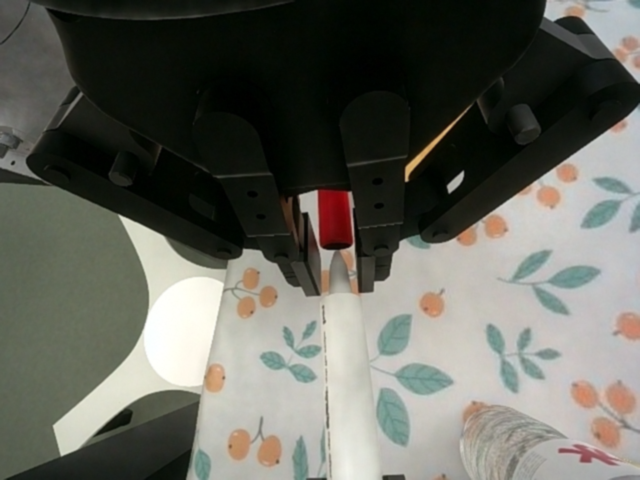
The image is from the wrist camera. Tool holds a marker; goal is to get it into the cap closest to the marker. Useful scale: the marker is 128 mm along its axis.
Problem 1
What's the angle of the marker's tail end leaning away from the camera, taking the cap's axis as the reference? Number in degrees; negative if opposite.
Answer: -21.4
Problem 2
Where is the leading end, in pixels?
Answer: (337, 252)
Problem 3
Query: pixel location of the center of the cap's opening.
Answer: (336, 246)
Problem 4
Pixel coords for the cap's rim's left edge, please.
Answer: (322, 247)
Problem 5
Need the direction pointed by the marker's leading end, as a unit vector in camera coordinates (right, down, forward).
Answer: [-0.03, -0.79, 0.61]
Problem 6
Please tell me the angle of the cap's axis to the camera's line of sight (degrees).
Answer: 75.0°
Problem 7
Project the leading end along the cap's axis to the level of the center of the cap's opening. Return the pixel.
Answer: (336, 246)
